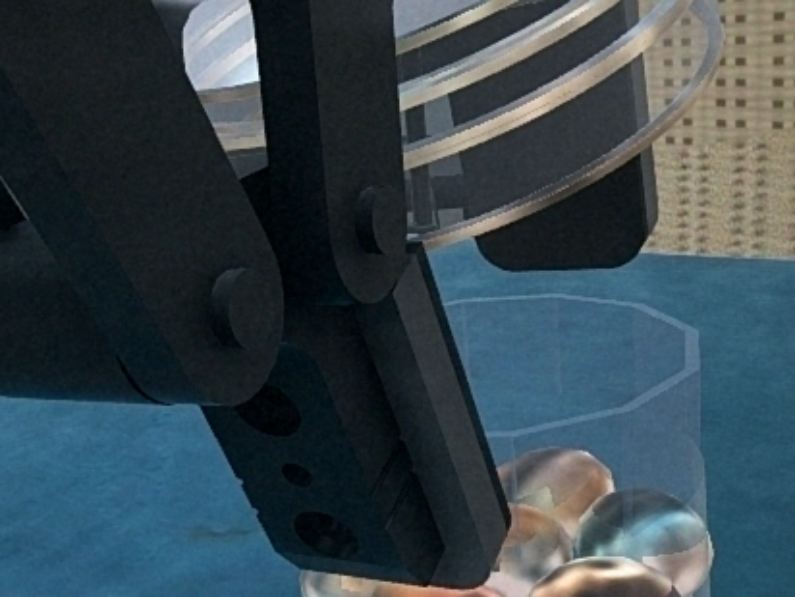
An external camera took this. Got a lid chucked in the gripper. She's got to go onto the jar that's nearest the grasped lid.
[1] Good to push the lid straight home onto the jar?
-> No. Swing the lid's top 11° right and 14° away from the camera, pivoting on its lower end. Move the lid 3.5 mm right and 11.0 mm away from the camera. Then push it straight on.
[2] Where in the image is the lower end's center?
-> [431, 120]
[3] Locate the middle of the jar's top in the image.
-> [483, 356]
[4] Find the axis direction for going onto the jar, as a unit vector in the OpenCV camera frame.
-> [0.17, 0.90, 0.39]
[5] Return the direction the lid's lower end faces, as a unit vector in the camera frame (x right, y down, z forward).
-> [0.39, 0.75, 0.54]
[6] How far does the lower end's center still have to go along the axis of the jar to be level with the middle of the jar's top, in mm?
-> 30.0 mm
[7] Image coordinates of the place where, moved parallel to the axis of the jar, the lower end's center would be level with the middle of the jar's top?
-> [455, 393]
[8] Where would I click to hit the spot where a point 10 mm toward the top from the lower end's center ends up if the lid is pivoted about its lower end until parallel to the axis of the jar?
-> [422, 17]
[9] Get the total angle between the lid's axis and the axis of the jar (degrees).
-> 18°
